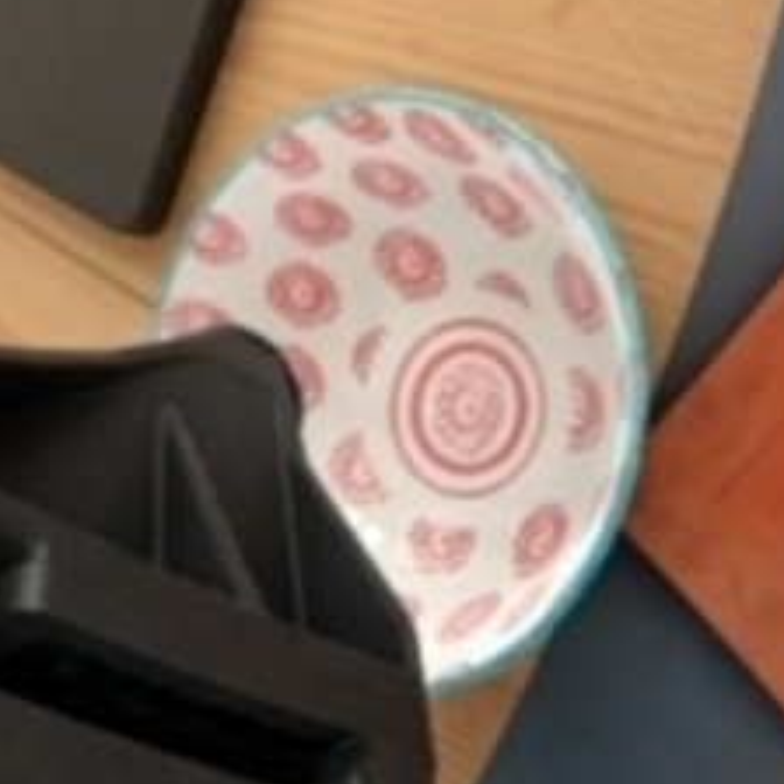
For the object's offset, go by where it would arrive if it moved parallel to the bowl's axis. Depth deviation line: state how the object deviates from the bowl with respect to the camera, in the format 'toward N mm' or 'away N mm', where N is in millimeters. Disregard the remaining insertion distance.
away 8.0 mm

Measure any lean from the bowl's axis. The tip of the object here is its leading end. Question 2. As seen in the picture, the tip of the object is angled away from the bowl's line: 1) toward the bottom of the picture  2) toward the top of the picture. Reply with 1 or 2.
2

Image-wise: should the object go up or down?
Up

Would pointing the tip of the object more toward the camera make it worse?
No

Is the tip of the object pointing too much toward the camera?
No

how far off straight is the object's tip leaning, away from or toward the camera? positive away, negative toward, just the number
+12°
